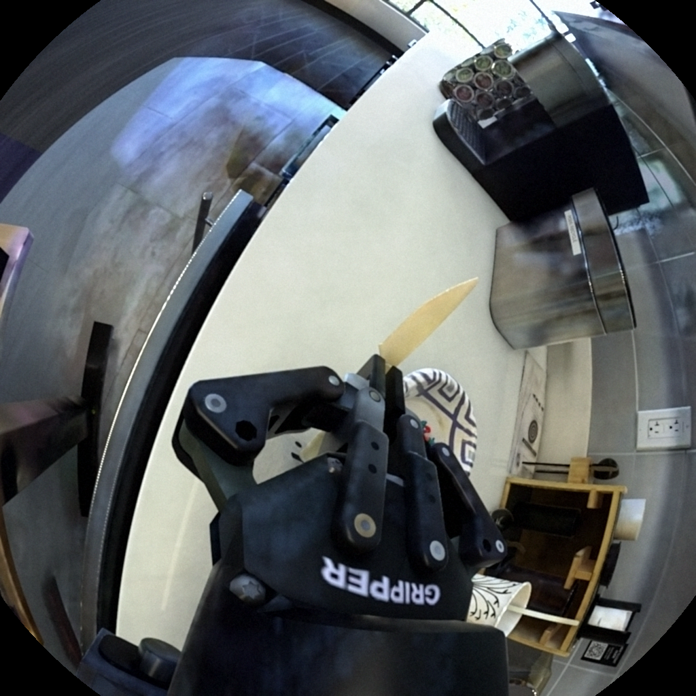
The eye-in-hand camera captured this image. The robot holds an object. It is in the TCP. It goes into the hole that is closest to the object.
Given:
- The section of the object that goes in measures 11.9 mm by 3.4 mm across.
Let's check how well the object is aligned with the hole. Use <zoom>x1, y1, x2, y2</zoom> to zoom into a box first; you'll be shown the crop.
<zoom>230, 420, 330, 520</zoom>
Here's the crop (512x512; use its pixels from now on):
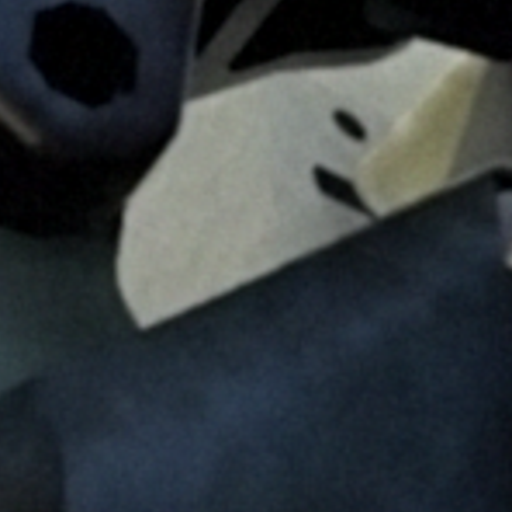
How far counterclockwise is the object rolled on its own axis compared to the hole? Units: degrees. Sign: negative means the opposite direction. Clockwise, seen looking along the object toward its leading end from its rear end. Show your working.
Across its leading end, its midline runs from (349, 191) to (414, 236)
Matched to the hole, that would run from (347, 199) to (415, 227)
So it's rolled about 19° clockwise
Answer: -19
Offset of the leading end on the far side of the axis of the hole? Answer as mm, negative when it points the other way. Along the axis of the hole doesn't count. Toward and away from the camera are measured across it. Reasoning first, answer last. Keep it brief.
Leading end at (381, 213), hole at (358, 198)
Gap along the axis ≈ 2.8 mm
Pushed straight in, it lands at (369, 227)
Its miss has a component of 14.4 px to the near side
Scale that way ≈ 3.96 px/mm
Offset = 14.4 / 3.96 = 3.6 mm
Answer: -3.6
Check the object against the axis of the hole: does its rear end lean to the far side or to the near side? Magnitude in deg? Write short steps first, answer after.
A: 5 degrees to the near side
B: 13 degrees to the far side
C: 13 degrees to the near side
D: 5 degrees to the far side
Leading end at (381, 213)
10 mm back along its center line: (426, 165)
If it were straight, that would be at (430, 163)
The difference has a component of 3.2 px to the near side
At about 3.76 px/mm, that's 3.2 / 3.76 = 0.9 mm
Its rear end leans asin(0.9 / 10) = 5° that way, so its leading end points to the far side
Answer: A
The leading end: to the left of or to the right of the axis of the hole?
right
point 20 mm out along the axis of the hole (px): (454, 97)
